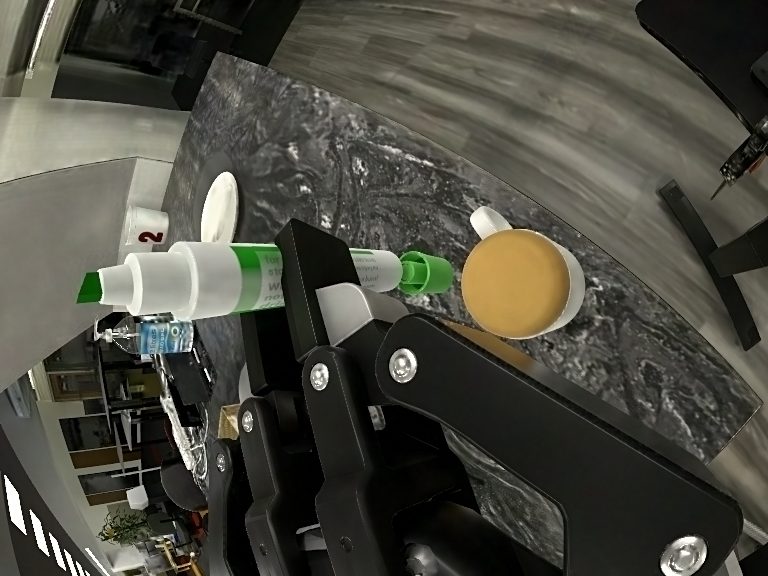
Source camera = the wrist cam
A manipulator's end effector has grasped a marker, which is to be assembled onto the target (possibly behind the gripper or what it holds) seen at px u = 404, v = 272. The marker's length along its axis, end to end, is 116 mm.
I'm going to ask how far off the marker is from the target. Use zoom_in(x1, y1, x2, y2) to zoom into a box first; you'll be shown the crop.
zoom_in(330, 200, 450, 320)
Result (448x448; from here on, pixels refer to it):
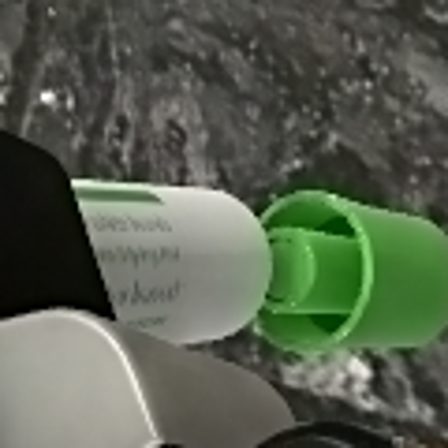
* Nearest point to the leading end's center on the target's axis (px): [254, 267]
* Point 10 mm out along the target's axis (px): [221, 264]
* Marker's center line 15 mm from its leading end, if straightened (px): [112, 256]
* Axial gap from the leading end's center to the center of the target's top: 4.3 mm
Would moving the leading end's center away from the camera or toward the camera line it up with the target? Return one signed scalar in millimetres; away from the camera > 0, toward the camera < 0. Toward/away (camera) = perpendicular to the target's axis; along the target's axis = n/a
-6.9
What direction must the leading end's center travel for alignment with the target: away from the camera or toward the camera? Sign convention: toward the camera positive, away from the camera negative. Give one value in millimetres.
6.9
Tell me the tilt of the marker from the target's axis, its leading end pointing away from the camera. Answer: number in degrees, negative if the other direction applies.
12.0
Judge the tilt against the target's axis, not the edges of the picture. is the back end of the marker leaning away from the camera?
no
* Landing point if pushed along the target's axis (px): [230, 266]
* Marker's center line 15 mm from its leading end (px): [136, 267]
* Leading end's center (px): [205, 264]
